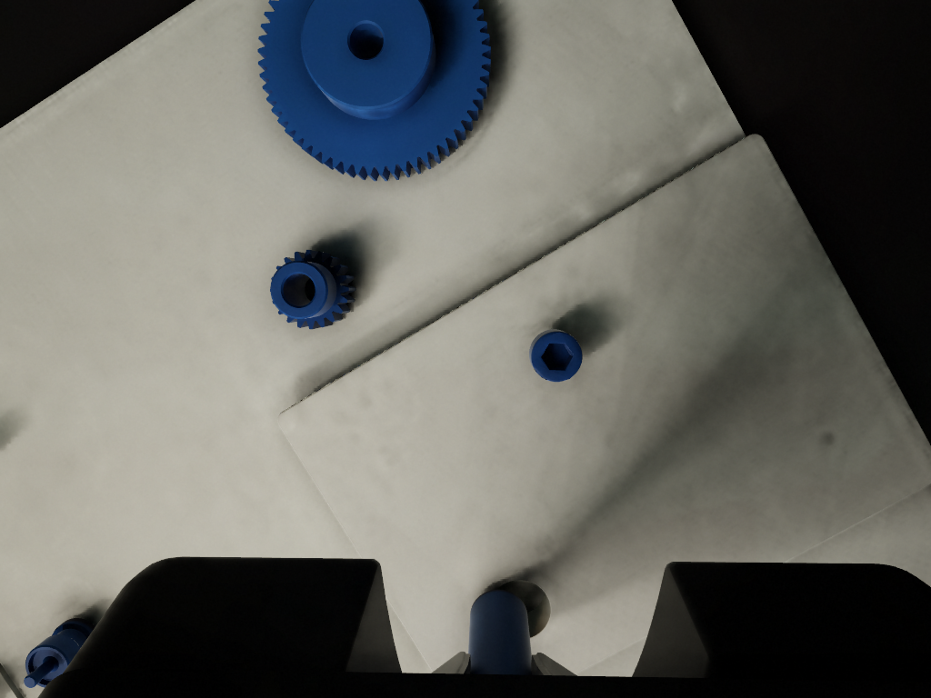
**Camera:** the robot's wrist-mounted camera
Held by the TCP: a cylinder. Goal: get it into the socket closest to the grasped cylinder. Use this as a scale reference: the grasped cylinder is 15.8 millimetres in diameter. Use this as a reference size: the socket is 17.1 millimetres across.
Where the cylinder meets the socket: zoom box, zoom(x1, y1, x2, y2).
zoom(410, 498, 610, 698)
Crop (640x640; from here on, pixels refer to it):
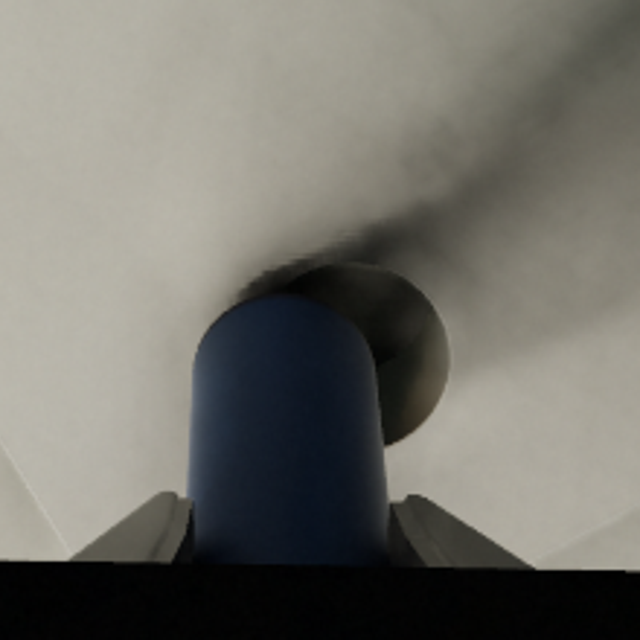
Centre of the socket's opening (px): [350, 358]
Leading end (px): [283, 374]
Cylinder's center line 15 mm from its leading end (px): [286, 481]
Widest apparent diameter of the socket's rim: 197 px
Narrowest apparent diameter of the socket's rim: 186 px
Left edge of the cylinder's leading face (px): [192, 379]
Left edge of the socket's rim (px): [252, 364]
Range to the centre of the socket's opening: 19.5 cm
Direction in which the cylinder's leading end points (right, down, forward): [0.04, -0.16, 0.99]
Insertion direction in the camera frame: [0.03, -0.09, 1.00]
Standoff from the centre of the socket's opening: 2.4 mm
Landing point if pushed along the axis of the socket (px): [283, 360]
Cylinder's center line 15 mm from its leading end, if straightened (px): [287, 469]
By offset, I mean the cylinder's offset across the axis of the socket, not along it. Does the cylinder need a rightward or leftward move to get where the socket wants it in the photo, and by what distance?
Rightward, 5.9 mm
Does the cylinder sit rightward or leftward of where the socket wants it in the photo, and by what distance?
Leftward, 5.9 mm
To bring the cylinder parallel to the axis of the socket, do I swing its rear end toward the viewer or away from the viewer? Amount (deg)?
Toward, 4°
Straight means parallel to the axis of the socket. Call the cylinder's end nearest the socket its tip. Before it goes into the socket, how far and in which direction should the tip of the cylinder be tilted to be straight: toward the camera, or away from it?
4° away from the camera
